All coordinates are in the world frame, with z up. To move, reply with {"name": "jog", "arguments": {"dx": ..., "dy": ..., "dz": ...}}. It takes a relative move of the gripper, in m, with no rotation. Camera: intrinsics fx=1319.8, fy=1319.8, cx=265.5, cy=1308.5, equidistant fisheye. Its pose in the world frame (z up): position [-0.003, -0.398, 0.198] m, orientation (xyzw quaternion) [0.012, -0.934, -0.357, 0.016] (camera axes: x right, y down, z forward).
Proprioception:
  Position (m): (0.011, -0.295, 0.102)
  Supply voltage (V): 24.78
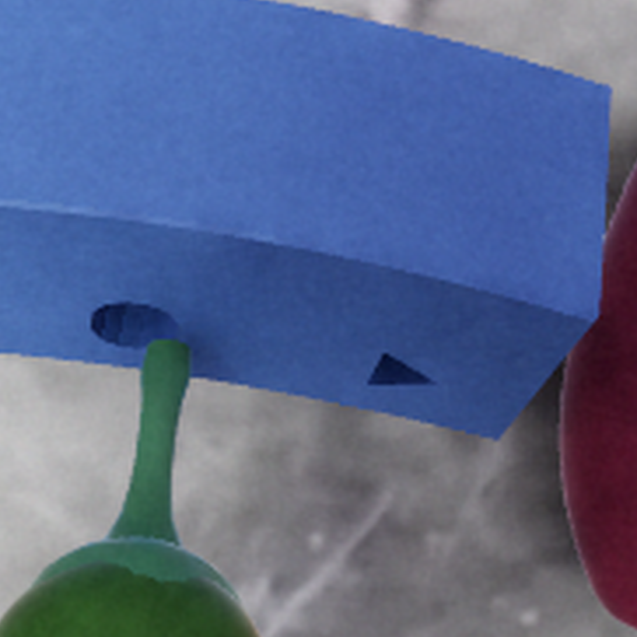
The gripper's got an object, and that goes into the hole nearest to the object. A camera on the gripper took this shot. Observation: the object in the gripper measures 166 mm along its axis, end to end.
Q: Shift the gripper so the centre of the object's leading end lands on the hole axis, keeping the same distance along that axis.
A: {"name": "jog", "arguments": {"dx": 0.004, "dy": -0.001, "dz": 0.000}}
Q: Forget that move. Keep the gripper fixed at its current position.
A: {"name": "jog", "arguments": {"dx": 0.000, "dy": 0.000, "dz": 0.000}}
